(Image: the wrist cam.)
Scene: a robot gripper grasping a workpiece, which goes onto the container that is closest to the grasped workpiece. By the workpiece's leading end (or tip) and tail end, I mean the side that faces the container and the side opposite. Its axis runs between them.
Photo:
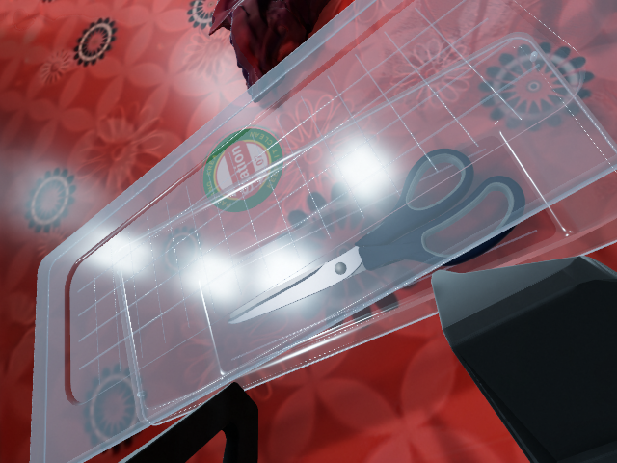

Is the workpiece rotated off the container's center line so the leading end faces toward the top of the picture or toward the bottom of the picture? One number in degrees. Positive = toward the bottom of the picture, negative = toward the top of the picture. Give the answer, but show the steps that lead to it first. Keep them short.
Leading end at (254,212)
10 mm back along its center line: (239,203)
If it were straight, that would be at (242,205)
The difference has a component of 2.4 px toward the top of the picture
At about 2.38 px/mm, that's 2.4 / 2.38 = 1.0 mm
Its tail end leans asin(1.0 / 10) = 6° that way, so its leading end points toward the bottom of the picture
Answer: 6

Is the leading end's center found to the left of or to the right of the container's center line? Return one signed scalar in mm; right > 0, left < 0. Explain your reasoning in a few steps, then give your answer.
Leading end at (254,212), container at (321,236)
Gap along the axis ≈ 54.7 mm
Pushed straight on, it lands at (301,241)
Its miss has a component of 20.2 px left
Scale that way ≈ 1.74 px/mm
Offset = 20.2 / 1.74 = 11.6 mm
Answer: -11.6

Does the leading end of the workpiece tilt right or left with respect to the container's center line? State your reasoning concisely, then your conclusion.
Leading end at (254,212)
10 mm back along its center line: (239,203)
If it were straight, that would be at (242,205)
The difference has a component of 3.7 px left
At about 2.22 px/mm, that's 3.7 / 2.22 = 1.7 mm
Its tail end leans asin(1.7 / 10) = 10° that way, so its leading end points right
Answer: Right

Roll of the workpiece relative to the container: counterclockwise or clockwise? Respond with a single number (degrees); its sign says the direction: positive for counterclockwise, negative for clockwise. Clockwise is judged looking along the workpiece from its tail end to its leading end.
4

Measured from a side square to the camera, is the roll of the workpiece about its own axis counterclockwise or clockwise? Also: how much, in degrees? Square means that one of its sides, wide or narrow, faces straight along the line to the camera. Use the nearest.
Clockwise, 32°

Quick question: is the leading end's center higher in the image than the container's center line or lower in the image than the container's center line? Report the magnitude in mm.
Lower, 1.6 mm

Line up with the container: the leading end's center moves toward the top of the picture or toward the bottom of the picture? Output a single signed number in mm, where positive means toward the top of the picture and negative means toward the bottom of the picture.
1.6
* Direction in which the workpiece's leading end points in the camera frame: [0.50, 0.32, 0.81]
